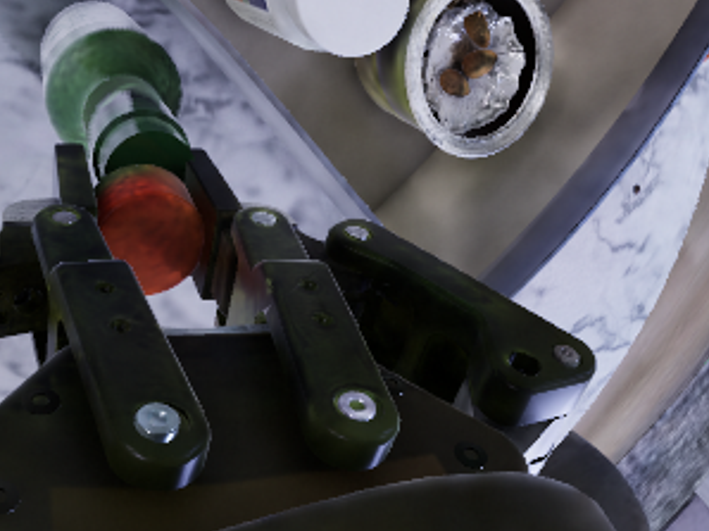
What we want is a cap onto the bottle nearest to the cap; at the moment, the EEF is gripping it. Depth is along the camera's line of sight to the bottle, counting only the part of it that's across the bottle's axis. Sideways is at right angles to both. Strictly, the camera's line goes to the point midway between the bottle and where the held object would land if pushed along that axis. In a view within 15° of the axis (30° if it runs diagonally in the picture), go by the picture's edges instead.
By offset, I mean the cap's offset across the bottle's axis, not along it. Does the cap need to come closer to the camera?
Yes.

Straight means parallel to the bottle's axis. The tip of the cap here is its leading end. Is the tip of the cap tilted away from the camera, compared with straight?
No

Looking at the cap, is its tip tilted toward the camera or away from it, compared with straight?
toward

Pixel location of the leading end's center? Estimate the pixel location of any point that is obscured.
(137, 214)

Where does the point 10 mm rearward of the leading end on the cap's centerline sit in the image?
(144, 236)

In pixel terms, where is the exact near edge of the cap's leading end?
(118, 168)

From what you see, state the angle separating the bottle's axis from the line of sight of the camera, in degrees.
22 degrees

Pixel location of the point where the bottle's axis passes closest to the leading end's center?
(154, 185)

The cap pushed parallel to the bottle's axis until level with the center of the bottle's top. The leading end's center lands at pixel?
(133, 205)

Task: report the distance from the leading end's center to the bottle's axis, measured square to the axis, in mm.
8 mm
